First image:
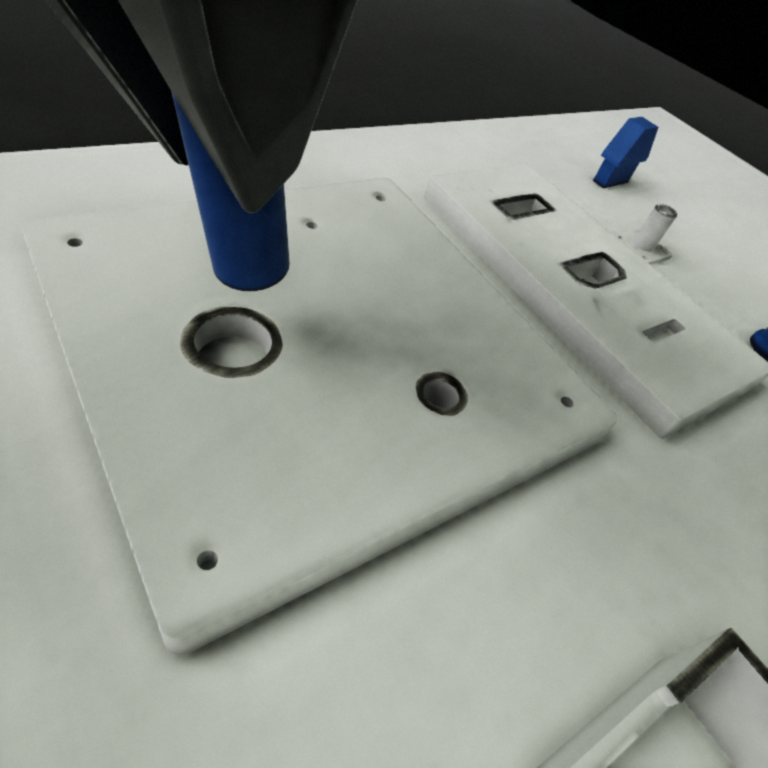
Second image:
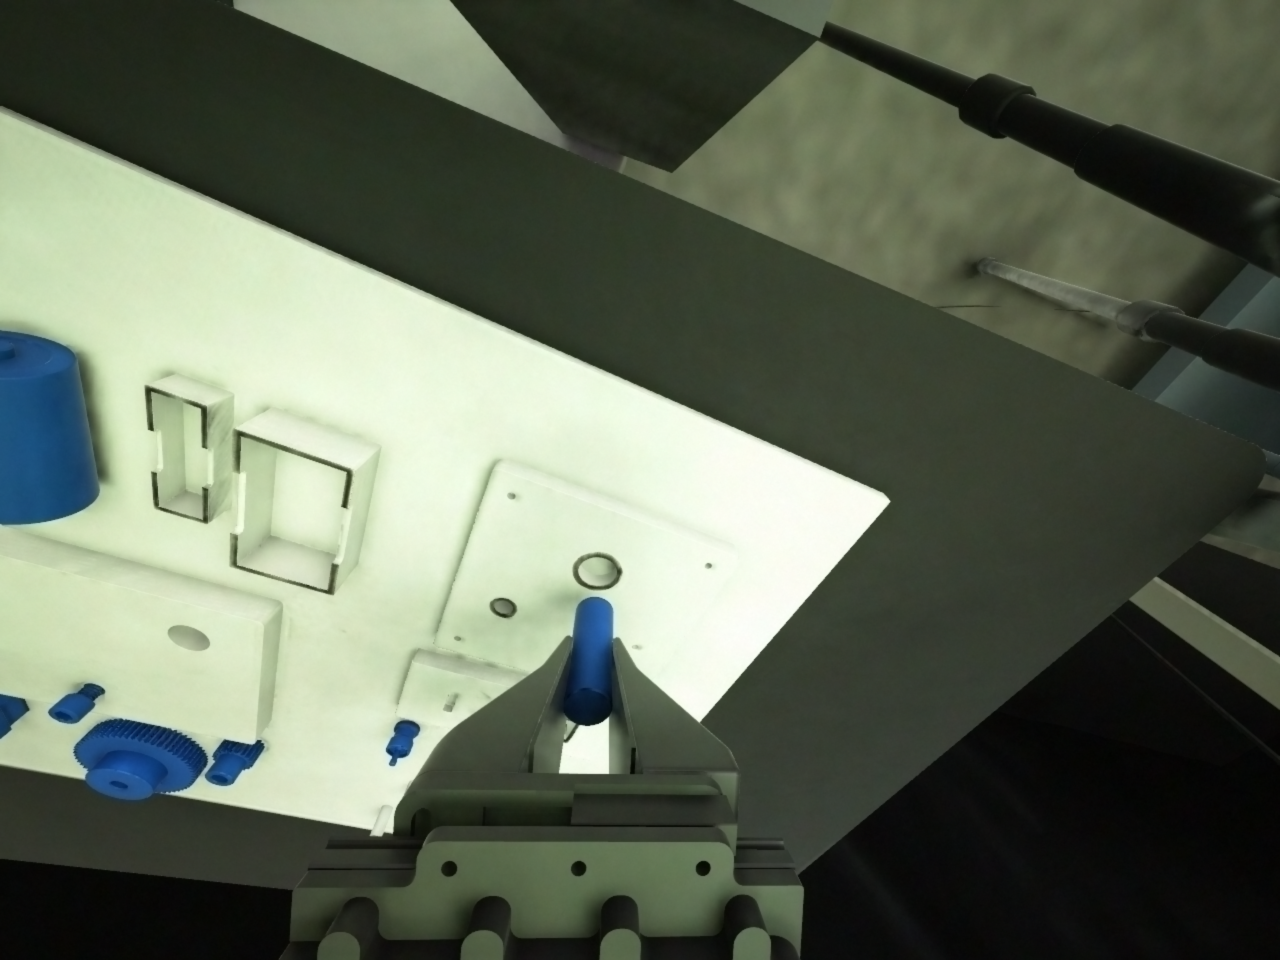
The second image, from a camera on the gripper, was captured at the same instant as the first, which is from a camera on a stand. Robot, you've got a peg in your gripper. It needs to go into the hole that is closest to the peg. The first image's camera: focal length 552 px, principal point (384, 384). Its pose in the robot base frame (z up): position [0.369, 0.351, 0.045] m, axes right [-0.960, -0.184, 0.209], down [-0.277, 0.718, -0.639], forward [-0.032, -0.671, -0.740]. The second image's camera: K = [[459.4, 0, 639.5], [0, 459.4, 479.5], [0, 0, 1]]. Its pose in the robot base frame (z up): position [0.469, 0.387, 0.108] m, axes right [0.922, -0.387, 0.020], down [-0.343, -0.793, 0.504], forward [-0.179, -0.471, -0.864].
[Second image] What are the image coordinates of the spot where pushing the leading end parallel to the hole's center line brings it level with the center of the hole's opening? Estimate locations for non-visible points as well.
(597, 580)
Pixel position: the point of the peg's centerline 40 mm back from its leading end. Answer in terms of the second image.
(589, 685)
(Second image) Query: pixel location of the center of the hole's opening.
(597, 572)
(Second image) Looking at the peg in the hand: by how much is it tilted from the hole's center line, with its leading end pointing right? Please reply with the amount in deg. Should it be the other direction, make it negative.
0
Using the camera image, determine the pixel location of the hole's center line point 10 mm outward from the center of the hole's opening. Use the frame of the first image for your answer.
(233, 306)
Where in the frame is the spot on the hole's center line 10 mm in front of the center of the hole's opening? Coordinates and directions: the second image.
(596, 588)
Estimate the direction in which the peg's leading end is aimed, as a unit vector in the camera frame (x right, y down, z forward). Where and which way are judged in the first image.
[-0.09, 0.55, 0.83]
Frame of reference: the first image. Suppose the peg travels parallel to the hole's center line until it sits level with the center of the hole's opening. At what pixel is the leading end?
(249, 329)
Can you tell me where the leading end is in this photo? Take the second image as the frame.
(594, 612)
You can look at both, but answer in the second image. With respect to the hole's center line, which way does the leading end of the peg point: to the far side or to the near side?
far side
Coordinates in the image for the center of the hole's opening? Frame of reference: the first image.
(233, 339)
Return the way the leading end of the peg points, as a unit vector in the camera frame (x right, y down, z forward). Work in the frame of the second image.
[-0.05, -0.35, 0.94]
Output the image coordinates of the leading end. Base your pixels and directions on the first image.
(251, 265)
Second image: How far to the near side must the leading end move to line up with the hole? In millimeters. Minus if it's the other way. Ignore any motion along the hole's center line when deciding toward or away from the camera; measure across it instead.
4.8
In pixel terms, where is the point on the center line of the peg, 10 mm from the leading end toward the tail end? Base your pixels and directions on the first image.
(246, 227)
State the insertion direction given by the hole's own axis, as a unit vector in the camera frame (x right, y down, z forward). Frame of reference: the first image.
[-0.21, 0.64, 0.74]
